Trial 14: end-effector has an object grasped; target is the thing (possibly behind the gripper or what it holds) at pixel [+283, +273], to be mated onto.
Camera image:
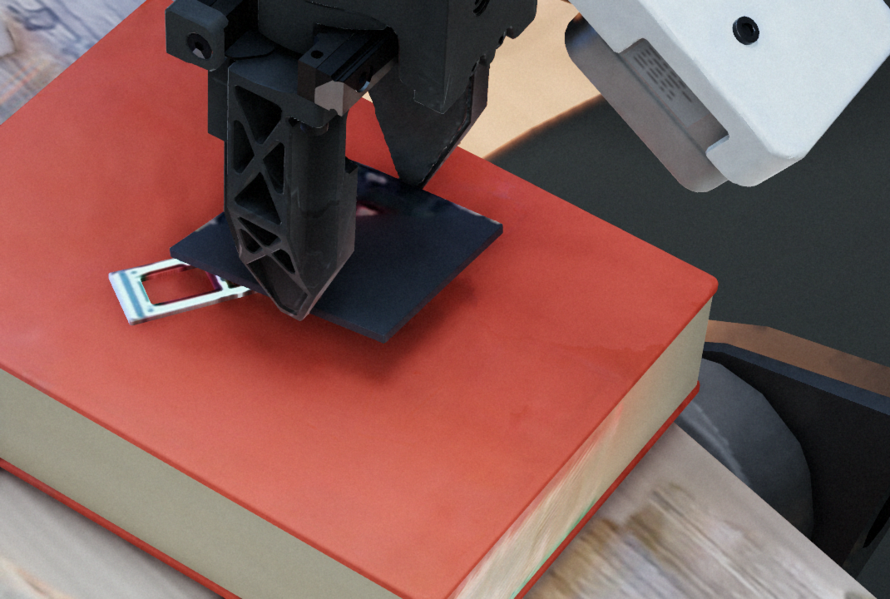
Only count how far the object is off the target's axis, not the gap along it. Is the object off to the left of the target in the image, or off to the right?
It's off to the right.
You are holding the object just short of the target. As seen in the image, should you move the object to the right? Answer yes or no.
No
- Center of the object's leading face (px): [337, 244]
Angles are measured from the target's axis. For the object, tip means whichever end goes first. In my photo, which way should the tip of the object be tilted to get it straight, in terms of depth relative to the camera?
Away from the camera
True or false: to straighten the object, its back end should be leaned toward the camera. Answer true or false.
true
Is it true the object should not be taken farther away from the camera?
No
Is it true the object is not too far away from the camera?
Yes
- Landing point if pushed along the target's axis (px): [335, 289]
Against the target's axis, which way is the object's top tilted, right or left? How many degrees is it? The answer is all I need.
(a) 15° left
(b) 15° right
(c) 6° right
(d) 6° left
d
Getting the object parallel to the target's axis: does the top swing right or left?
Right
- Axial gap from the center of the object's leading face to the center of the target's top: 15 mm
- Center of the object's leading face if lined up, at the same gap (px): [285, 227]
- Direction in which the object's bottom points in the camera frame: [0.02, 0.72, 0.70]
